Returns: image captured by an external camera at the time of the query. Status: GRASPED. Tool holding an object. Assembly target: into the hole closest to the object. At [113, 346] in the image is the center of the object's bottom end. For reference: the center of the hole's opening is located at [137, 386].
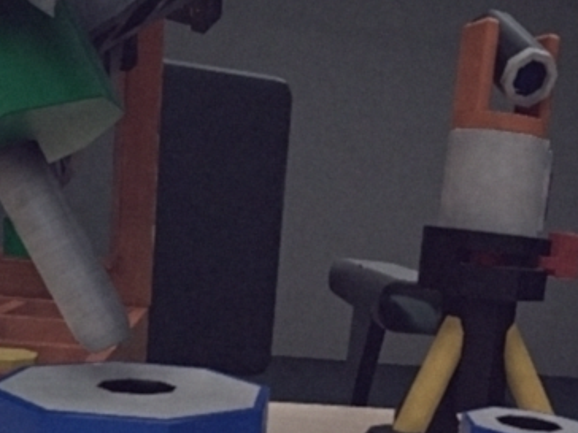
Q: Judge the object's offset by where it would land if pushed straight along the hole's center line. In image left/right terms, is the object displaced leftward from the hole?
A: Yes
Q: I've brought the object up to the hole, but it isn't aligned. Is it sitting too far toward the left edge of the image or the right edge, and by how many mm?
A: The left edge, 3.4 mm
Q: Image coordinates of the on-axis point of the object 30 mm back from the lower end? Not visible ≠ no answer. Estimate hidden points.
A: [1, 137]
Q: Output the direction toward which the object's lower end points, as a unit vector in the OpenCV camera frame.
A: [0.41, 0.89, 0.19]
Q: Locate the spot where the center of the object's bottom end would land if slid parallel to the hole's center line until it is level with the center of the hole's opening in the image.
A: [111, 388]
